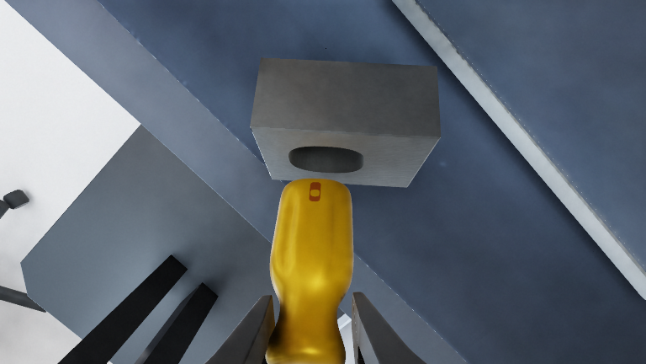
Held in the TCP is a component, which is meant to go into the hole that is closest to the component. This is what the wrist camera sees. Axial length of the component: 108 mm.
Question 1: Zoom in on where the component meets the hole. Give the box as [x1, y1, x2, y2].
[210, 74, 500, 364]
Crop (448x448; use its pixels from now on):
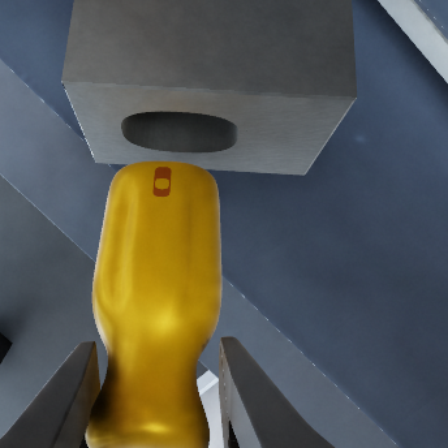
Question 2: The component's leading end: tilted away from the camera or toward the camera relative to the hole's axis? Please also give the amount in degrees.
Away, 23 deg
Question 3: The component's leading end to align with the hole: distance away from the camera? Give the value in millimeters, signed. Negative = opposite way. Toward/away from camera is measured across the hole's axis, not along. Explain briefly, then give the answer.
Leading end at (165, 185), hole at (179, 133)
Gap along the axis ≈ 10.2 mm
Pushed straight in, it lands at (168, 147)
Its miss has a component of 14.4 px away from the camera
Scale that way ≈ 1.54 px/mm
Offset = 14.4 / 1.54 = 9.4 mm
Answer: -9.4
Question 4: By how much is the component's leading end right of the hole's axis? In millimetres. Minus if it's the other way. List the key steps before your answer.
Leading end at (165, 185), hole at (179, 133)
Gap along the axis ≈ 10.2 mm
Pushed straight in, it lands at (168, 147)
Its miss has a component of 10.6 px left
Scale that way ≈ 3.98 px/mm
Offset = 10.6 / 3.98 = 2.7 mm
Answer: -2.7
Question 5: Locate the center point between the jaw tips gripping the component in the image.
(158, 363)
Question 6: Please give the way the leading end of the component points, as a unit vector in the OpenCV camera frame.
[0.04, -0.73, 0.68]
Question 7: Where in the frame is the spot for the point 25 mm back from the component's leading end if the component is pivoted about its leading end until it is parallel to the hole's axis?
(157, 285)
